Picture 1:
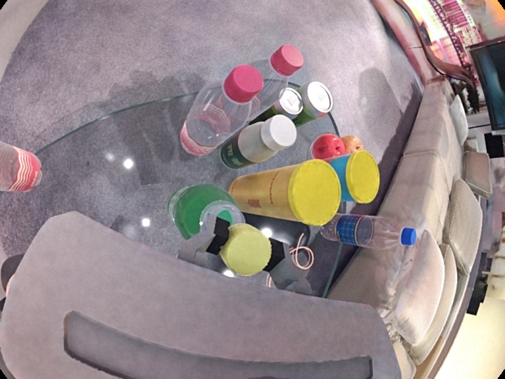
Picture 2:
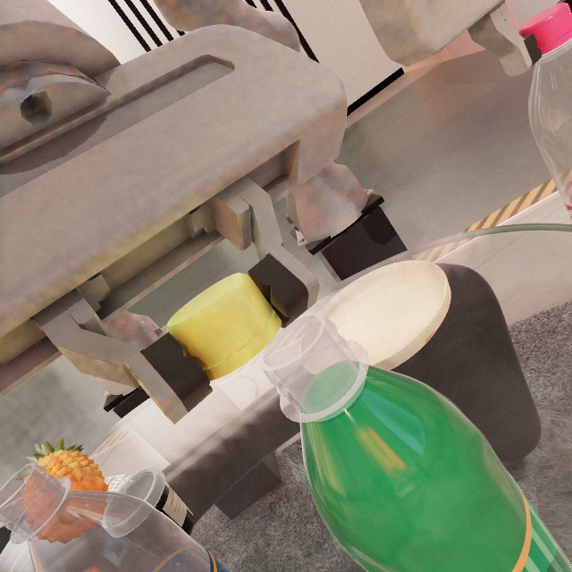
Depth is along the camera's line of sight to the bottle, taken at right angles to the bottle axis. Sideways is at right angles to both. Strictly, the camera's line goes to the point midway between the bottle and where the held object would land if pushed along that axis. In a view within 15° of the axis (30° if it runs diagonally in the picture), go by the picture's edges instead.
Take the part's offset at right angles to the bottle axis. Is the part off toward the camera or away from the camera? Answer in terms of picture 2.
away from the camera
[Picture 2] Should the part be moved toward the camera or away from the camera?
toward the camera
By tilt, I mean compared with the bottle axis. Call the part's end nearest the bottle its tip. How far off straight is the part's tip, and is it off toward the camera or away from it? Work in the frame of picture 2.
6°, toward the camera
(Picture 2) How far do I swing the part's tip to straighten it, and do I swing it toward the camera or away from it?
6°, away from the camera
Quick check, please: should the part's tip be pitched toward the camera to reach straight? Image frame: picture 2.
No
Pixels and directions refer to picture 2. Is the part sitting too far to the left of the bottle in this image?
Yes
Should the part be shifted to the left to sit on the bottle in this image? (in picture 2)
No
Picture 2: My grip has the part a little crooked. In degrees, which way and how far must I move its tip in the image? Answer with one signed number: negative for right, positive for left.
-5°
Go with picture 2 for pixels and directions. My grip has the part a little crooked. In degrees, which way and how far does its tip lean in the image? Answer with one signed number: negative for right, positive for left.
5°
